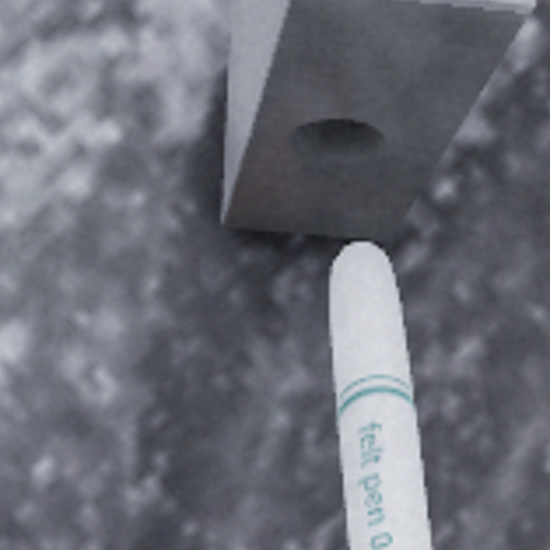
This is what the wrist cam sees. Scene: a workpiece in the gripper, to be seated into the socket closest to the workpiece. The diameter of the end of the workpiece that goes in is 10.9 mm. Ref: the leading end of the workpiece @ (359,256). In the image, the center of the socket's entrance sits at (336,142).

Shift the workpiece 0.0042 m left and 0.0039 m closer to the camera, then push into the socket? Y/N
No. Tilt the workpiece's back end 6 deg left and 30 deg farther from the camera, pivoting on its leading end. Then make that move, and slide it straight in.
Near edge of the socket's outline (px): (337,119)
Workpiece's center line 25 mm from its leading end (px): (372,378)
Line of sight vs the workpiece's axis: 40 deg
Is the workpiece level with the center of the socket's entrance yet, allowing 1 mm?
No
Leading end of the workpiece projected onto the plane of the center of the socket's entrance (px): (364,154)
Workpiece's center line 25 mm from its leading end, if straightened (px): (350,425)
